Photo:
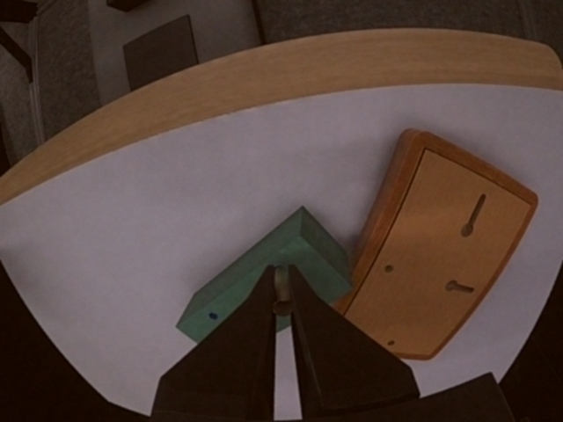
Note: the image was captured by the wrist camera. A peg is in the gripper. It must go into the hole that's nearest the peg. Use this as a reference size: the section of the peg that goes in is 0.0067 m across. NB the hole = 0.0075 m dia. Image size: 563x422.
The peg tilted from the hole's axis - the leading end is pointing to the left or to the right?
Left
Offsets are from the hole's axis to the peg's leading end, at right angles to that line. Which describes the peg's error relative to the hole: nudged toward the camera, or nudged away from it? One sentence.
It's nudged toward the camera.
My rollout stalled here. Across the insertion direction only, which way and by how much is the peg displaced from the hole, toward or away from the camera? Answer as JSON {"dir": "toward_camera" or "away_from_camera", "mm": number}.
{"dir": "toward_camera", "mm": 1.8}
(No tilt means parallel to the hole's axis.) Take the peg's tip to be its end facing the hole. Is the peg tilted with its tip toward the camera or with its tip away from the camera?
It's tilted 16° with its tip away from the camera.
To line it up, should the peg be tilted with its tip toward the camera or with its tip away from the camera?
Tilt it 16° with its tip toward the camera.
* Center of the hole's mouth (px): [279, 271]
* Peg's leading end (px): [280, 270]
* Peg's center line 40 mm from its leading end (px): [283, 307]
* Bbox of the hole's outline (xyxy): [272, 265, 286, 276]
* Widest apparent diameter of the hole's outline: 14 px
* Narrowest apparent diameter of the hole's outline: 11 px
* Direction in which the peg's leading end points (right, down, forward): [-0.03, -0.13, 0.99]
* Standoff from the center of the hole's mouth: 1.7 mm
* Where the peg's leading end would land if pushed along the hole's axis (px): [280, 268]
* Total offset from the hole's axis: 1.9 mm
